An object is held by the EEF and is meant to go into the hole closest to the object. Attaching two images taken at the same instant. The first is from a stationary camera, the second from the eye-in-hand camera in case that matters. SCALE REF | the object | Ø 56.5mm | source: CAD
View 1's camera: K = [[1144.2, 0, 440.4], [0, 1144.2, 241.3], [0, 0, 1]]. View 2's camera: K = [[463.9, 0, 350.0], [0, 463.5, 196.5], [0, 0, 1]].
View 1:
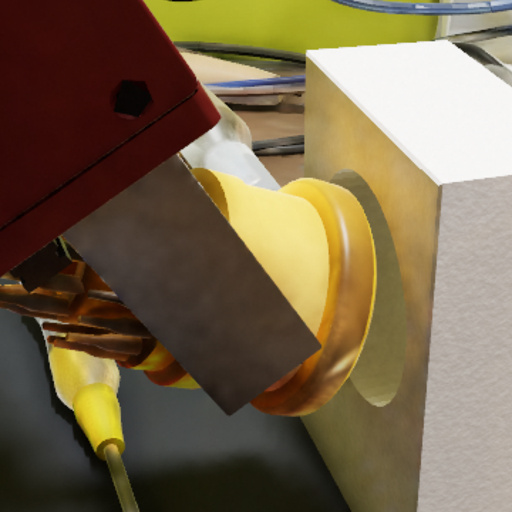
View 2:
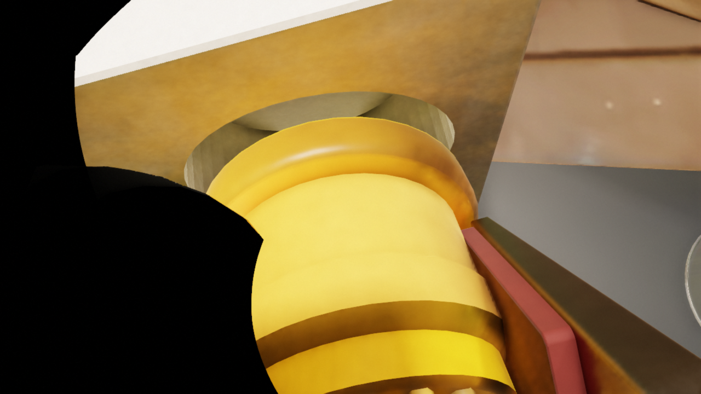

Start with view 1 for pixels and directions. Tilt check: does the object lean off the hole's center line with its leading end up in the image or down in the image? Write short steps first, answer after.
Leading end at x=315, y=299
50 mm back along its center line: x=117, y=264
If it were straight, that would be at x=103, y=334
The difference has a component of 66.0 px up in the image
At about 4.54 px/mm, that's 66.0 / 4.54 = 14.5 mm
Its rear end leans asin(14.5 / 50) = 17° that way, so its leading end points down in the image
=> Down

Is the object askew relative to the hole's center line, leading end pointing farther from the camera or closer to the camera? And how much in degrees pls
Farther, 15°
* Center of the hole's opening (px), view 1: x=359, y=287
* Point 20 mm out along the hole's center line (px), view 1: x=280, y=300
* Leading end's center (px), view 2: x=336, y=217
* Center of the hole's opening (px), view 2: x=323, y=168
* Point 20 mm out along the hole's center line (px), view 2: x=339, y=255
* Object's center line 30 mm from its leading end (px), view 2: x=360, y=348
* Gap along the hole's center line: 11.5 mm
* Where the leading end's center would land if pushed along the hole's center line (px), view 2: x=328, y=169
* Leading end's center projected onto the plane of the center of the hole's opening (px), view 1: x=360, y=292
